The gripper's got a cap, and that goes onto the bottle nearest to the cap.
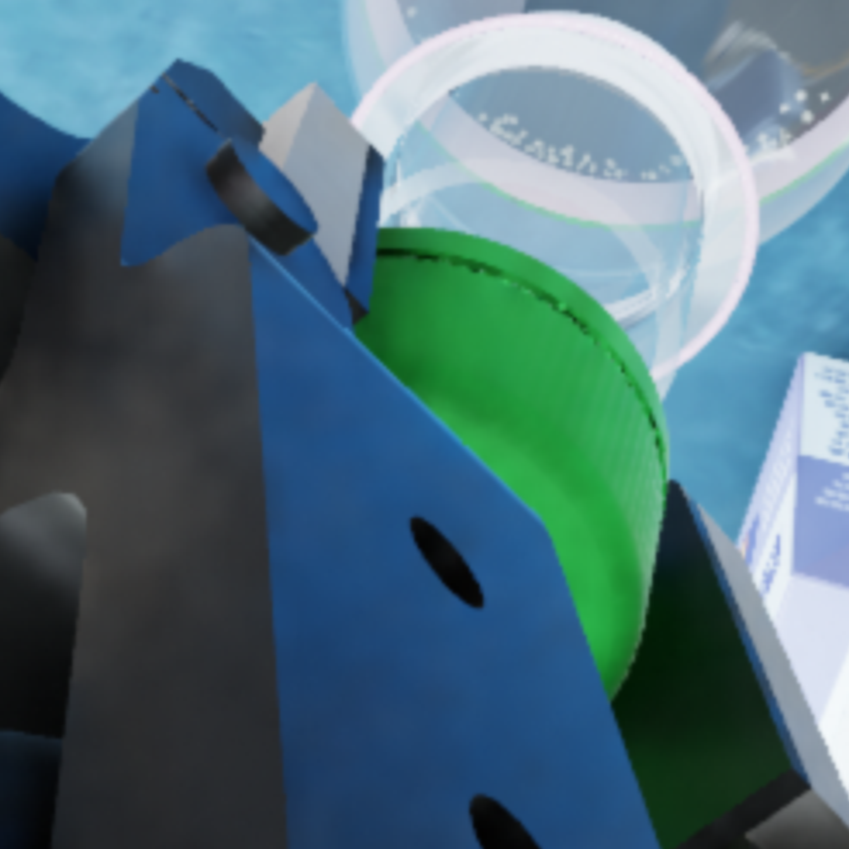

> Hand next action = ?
Swing the cap's tail end 2° away from the camera, pivoting on its leading end. Move the cap 2 mm right and 3 mm toward the camera. Then push it straight on.

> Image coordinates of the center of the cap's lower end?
[426, 442]

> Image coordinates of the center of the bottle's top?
[498, 324]

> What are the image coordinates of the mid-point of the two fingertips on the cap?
[411, 445]

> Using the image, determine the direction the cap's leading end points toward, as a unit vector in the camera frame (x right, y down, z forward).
[0.25, -0.47, 0.85]

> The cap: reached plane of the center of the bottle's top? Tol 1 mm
no

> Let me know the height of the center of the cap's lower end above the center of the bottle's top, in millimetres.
12 mm
